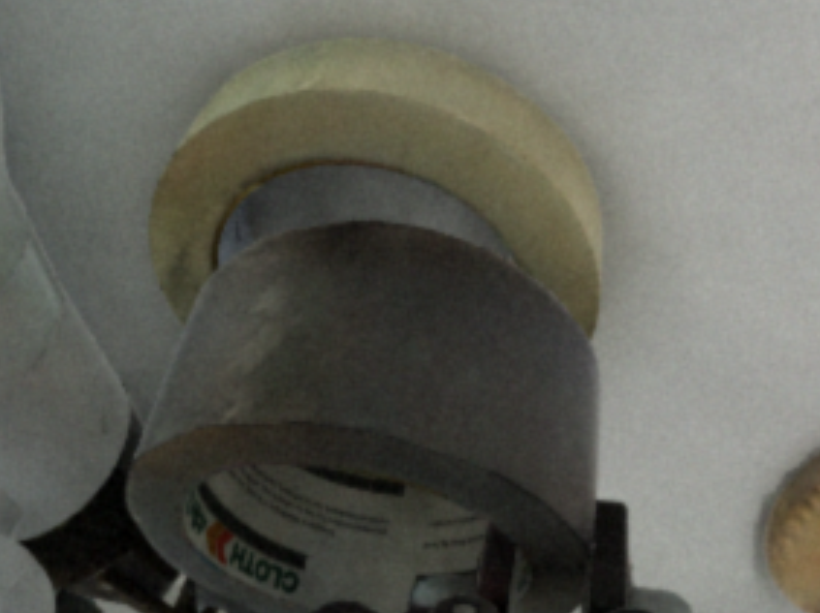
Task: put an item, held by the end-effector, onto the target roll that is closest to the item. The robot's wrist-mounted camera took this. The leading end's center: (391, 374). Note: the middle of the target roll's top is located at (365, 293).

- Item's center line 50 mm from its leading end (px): (353, 557)
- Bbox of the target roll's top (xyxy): [146, 88, 600, 438]
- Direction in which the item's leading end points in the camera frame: [0.12, -0.72, 0.68]
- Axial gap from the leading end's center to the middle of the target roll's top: 15.9 mm
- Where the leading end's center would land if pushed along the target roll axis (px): (403, 328)

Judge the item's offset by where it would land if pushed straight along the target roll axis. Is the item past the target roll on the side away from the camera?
Yes

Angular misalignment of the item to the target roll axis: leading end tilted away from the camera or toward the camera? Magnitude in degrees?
Toward, 3 degrees

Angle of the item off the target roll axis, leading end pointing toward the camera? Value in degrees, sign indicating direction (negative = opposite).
3

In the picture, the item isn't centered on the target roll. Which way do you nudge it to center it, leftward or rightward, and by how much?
Leftward, 11.6 mm
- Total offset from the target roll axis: 14.5 mm
